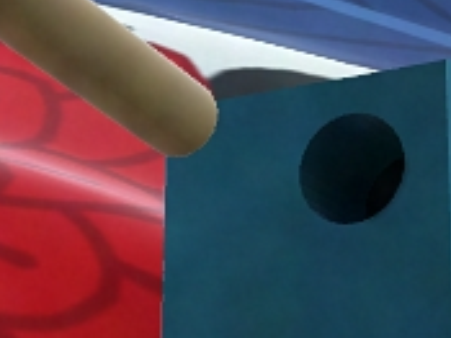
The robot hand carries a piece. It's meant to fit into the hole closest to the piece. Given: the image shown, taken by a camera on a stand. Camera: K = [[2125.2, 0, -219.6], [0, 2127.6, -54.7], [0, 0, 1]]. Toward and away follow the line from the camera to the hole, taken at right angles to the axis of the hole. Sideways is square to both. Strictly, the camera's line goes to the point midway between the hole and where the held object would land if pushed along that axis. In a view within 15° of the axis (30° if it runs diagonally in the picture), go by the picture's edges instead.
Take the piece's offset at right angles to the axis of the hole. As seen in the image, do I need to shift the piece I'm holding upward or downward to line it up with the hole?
upward

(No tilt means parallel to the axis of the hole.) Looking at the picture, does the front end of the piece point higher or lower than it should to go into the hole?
lower
